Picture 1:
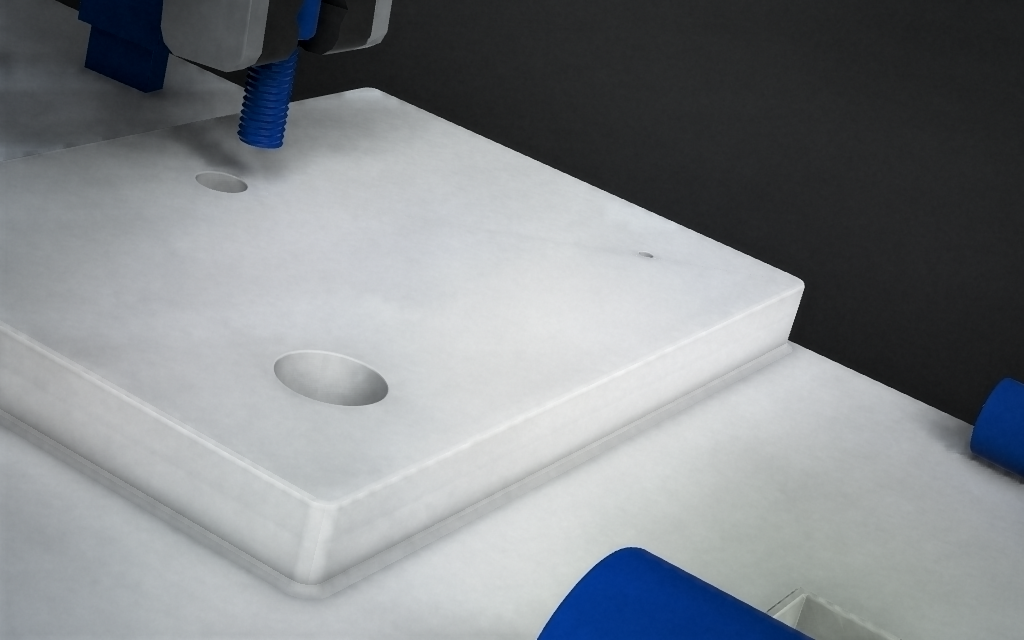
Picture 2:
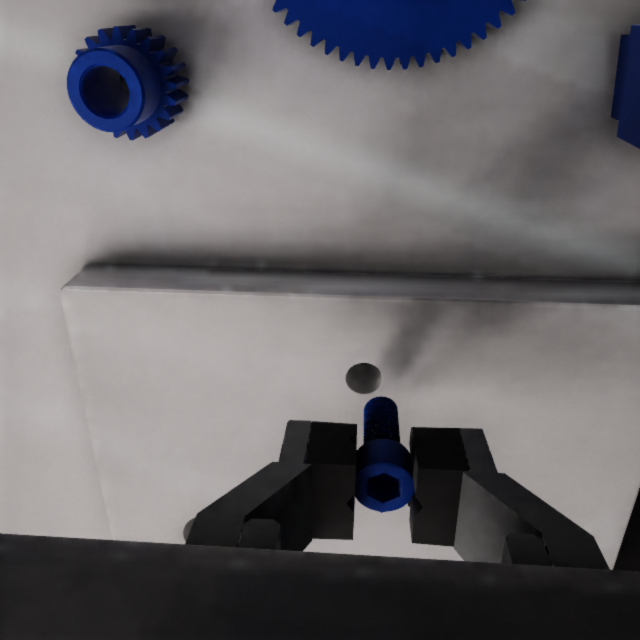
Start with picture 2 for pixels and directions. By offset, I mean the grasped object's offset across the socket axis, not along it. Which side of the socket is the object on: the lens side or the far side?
the far side

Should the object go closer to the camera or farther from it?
Closer

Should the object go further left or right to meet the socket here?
left

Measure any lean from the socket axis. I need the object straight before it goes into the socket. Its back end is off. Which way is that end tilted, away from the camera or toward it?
Toward the camera.
